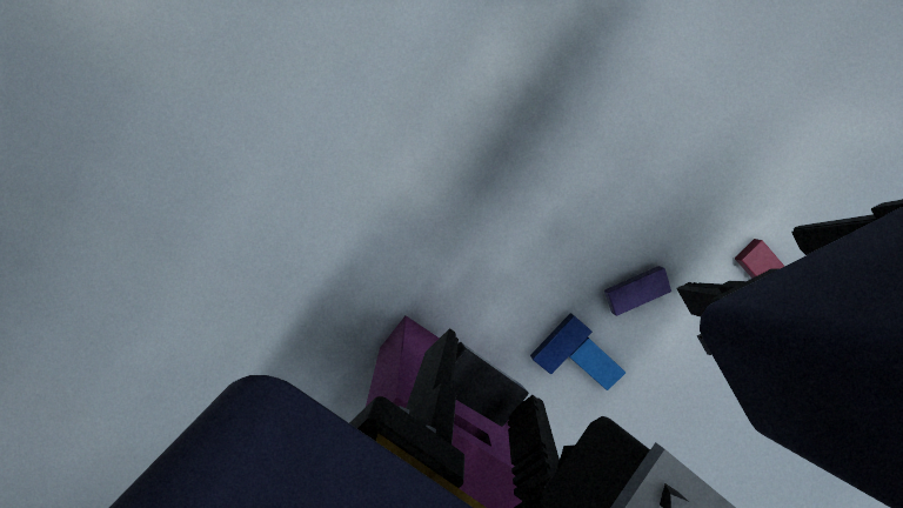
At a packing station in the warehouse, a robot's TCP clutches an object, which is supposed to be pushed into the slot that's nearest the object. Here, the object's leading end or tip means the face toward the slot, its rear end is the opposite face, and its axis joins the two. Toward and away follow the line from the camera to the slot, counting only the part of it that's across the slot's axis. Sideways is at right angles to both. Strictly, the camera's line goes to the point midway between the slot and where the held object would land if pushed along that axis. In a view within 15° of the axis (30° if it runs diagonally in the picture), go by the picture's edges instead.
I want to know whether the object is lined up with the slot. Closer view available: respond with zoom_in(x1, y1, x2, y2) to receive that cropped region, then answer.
zoom_in(320, 298, 530, 508)
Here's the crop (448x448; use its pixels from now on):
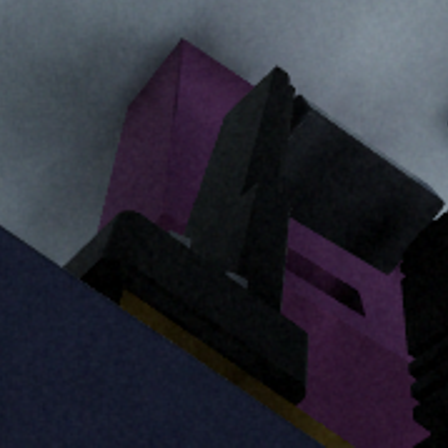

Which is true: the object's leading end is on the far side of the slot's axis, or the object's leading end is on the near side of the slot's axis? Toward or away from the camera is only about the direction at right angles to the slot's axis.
Near side

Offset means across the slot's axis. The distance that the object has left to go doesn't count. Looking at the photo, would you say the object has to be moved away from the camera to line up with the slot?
Yes

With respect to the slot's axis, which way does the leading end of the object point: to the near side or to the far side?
Near side

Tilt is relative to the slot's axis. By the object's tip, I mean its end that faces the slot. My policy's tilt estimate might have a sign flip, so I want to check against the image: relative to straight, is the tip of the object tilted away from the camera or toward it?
The tip is tilted toward the camera.

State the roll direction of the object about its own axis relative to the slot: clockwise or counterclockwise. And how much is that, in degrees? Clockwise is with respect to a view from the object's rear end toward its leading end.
Counterclockwise, 13 deg

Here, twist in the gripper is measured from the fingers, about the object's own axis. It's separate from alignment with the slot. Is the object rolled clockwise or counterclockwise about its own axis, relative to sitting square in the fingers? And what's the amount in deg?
Counterclockwise, 15 deg

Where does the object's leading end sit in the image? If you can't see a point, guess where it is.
(314, 226)

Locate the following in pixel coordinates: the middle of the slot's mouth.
(286, 257)

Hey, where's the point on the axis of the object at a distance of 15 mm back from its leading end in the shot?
(361, 168)

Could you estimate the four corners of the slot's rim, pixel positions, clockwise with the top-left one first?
(206, 195), (359, 291), (366, 318), (205, 219)

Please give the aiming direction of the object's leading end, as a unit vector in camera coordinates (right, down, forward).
[-0.64, 0.77, -0.04]

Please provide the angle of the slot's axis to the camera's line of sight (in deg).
64 deg

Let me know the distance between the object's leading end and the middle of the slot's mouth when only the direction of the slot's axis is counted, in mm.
16.2 mm

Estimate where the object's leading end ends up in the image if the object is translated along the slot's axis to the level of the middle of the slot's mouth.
(265, 284)

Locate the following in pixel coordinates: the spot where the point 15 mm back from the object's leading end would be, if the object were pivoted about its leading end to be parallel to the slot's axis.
(361, 171)

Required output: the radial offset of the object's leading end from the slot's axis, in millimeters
15.1 mm
